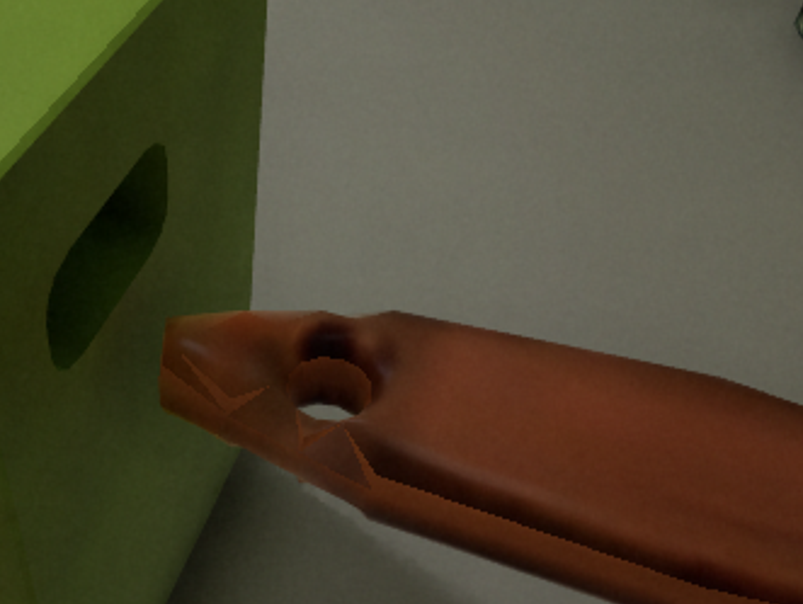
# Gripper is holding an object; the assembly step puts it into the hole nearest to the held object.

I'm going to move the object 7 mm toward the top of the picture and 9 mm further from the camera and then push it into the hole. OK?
Not yet. That move goes the wrong way. Shift the object 7 mm toward the top of the picture and 9 mm nearer to the camera. Then slide it straight in.

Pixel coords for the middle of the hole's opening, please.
(113, 253)

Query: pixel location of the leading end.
(158, 343)

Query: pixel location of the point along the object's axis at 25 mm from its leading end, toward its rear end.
(406, 417)

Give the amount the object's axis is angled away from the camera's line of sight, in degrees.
73°

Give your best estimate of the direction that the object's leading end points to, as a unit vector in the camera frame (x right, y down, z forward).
[-0.96, -0.29, 0.00]

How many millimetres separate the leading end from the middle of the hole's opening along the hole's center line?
3 mm

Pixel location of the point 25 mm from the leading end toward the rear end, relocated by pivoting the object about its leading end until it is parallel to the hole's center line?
(406, 419)

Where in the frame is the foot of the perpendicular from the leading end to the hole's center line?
(150, 264)

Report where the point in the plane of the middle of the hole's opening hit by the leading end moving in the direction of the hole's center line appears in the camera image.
(124, 332)
